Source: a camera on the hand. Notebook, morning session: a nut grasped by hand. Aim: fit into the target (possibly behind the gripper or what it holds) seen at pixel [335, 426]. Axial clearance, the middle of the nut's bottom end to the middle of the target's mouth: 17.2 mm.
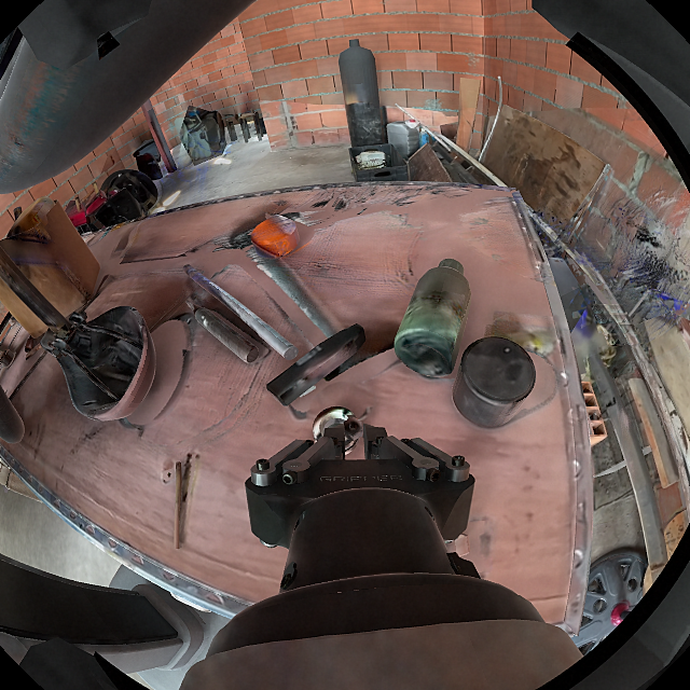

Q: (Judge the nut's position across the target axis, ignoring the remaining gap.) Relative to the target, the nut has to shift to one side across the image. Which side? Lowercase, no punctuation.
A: left
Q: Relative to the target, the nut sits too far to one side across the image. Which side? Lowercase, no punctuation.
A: right
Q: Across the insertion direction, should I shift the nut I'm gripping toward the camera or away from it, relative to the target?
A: I should shift it away from the camera.
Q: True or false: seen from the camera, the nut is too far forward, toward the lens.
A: True
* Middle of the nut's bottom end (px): [352, 431]
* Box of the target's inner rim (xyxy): [319, 412, 350, 440]
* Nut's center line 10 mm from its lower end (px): [353, 425]
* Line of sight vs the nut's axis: 26°
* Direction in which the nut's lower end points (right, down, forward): [0.00, 0.66, 0.75]
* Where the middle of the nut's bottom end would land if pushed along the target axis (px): [355, 439]
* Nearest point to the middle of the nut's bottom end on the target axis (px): [331, 418]
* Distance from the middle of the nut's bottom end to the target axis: 20.2 mm
